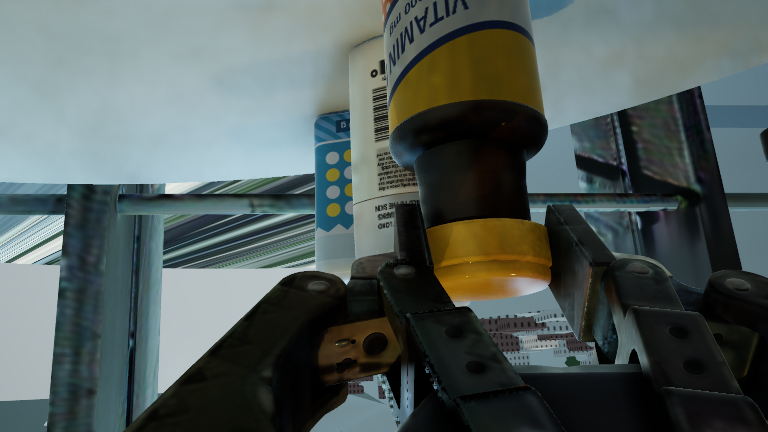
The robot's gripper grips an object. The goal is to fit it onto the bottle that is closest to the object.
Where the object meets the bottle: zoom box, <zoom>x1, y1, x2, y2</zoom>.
<zoom>410, 160, 600, 350</zoom>
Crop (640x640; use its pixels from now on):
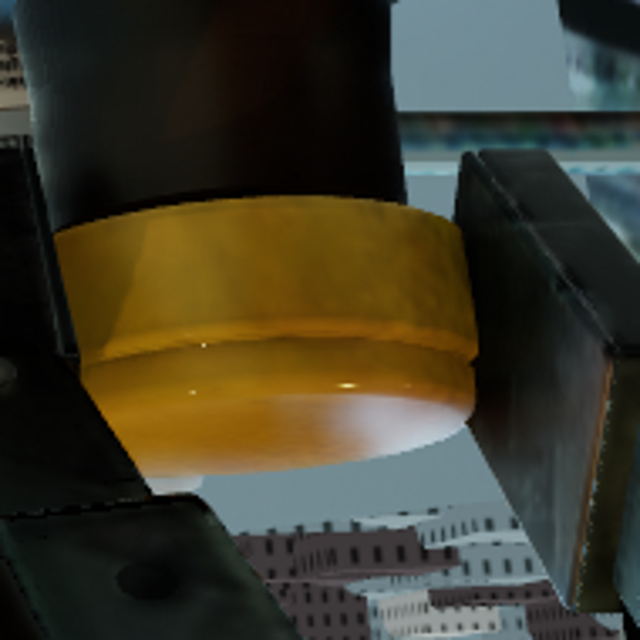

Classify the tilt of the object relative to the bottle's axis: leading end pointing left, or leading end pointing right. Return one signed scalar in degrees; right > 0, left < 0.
0

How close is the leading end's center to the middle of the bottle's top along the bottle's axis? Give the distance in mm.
2.3 mm

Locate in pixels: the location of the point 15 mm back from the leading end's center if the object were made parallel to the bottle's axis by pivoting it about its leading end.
(245, 437)

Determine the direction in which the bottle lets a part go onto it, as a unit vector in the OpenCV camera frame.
[-0.05, -0.96, 0.27]

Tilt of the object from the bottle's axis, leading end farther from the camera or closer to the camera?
Farther

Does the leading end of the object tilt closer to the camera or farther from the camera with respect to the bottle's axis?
Farther

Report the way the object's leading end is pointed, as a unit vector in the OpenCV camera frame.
[-0.04, -0.95, 0.30]

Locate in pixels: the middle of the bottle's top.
(223, 236)

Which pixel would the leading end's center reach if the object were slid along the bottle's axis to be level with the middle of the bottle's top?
(226, 240)

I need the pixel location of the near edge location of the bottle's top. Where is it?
(219, 189)

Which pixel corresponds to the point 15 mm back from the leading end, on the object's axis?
(244, 436)
